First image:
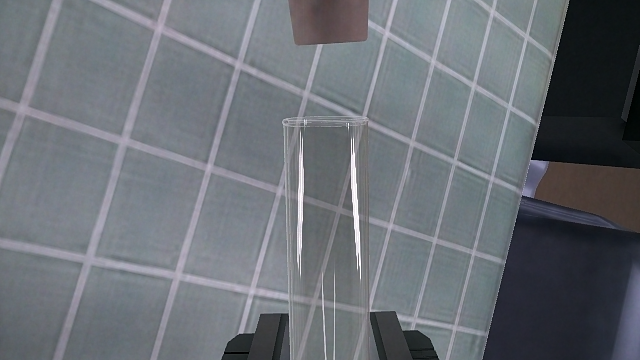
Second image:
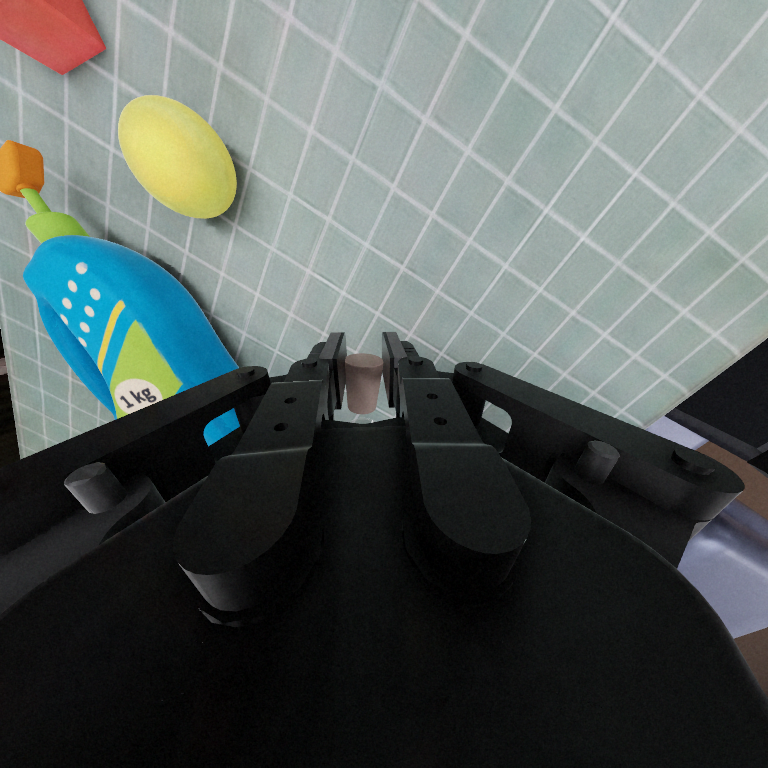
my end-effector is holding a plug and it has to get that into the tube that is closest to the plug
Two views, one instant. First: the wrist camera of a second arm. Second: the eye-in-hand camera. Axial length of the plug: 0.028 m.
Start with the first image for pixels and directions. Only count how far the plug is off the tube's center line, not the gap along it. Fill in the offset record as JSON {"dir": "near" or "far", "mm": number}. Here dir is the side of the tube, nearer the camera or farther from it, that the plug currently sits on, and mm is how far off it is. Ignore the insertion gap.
{"dir": "near", "mm": 6.2}

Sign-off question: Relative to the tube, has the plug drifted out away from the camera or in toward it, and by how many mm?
In toward the camera, 6.2 mm

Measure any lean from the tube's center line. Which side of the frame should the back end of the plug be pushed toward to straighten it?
Right

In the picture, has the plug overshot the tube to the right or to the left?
It has overshot to the right.

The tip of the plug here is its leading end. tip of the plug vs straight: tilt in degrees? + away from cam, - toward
+4.1°

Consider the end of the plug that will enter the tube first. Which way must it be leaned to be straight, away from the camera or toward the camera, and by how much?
Toward the camera, 4.1°

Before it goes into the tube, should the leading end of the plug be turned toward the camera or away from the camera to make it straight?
toward
